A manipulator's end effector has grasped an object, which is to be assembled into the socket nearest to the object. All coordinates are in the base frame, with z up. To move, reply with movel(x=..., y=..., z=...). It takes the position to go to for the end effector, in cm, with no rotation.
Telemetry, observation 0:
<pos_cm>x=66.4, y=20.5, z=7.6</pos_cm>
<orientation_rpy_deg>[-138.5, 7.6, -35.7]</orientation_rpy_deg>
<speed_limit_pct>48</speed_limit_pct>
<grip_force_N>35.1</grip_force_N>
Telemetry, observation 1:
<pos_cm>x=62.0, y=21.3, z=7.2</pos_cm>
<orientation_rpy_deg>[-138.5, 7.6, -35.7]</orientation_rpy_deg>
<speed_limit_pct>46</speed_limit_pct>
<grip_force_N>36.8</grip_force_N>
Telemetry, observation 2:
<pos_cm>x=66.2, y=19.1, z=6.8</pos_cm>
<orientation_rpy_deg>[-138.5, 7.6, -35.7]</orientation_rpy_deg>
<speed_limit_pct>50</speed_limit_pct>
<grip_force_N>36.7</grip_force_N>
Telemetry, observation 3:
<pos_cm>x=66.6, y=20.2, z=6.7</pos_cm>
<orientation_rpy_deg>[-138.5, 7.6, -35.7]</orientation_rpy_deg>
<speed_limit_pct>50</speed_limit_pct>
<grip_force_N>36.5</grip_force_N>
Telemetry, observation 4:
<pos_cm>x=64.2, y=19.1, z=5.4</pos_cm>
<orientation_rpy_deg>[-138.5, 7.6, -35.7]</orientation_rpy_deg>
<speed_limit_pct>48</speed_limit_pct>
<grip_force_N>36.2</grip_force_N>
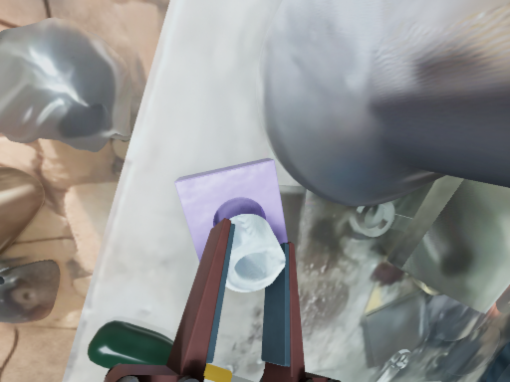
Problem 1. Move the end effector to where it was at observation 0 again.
movel(x=66.4, y=20.5, z=7.6)
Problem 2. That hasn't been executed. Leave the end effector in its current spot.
movel(x=64.2, y=19.1, z=5.4)
